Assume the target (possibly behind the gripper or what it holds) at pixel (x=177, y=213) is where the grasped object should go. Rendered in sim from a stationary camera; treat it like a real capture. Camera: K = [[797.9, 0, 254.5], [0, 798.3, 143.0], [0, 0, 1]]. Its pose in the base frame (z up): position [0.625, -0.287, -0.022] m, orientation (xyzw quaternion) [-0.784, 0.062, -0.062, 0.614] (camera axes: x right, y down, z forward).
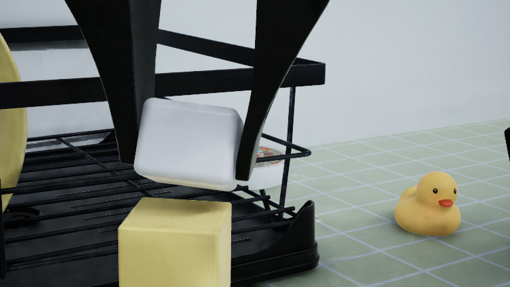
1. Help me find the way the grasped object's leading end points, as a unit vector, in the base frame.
[-0.18, -0.33, -0.93]
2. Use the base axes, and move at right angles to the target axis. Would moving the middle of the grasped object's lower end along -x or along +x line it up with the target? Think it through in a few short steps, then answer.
Move right ≈ -3.3 mm, along [1.00, -0.09, 0.00]
Move farther from the camera ≈ -5.1 mm, along [0.09, 1.00, 0.00]
x: -3.3 × 1.0 + -5.1 × 0.09 = -3.8 mm
Answer: -x
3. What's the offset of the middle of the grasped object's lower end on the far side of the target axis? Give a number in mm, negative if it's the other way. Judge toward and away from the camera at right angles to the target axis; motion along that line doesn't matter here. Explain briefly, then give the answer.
Leading end at (186, 183), target at (177, 213)
Gap along the axis ≈ 9.2 mm
Pushed straight on, it lands at (186, 208)
Its miss has a component of 4.6 px farther from the camera
Scale that way ≈ 0.9 px/mm
Offset = 4.6 / 0.9 = 5.1 mm
Answer: 5.1
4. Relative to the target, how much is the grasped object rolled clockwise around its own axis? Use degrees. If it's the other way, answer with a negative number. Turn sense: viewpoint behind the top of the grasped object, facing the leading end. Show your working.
Across its leading end, its midline runs from (142, 177) to (231, 189)
Matched to the target, that would run from (142, 178) to (231, 189)
So it's rolled about 1° counterclockwise
Answer: -1
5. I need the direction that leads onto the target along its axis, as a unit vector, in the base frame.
[0.00, 0.00, -1.00]
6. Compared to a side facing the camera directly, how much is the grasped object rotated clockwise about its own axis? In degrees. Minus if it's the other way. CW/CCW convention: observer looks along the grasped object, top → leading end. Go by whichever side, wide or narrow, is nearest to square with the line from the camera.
9
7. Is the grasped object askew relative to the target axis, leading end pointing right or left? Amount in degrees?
8° left
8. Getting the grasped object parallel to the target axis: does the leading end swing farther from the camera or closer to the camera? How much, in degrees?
20° farther
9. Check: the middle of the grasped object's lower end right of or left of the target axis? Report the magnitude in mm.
3.3 mm right
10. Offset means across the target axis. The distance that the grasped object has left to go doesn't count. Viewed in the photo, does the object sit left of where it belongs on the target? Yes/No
No
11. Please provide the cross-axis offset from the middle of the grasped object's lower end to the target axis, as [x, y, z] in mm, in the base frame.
[-3.8, -4.8, 0.0]
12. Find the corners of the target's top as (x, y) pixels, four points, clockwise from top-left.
(141, 196), (232, 200), (218, 232), (116, 226)
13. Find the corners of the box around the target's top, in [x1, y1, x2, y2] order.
[116, 196, 232, 232]
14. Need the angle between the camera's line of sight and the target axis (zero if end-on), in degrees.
71
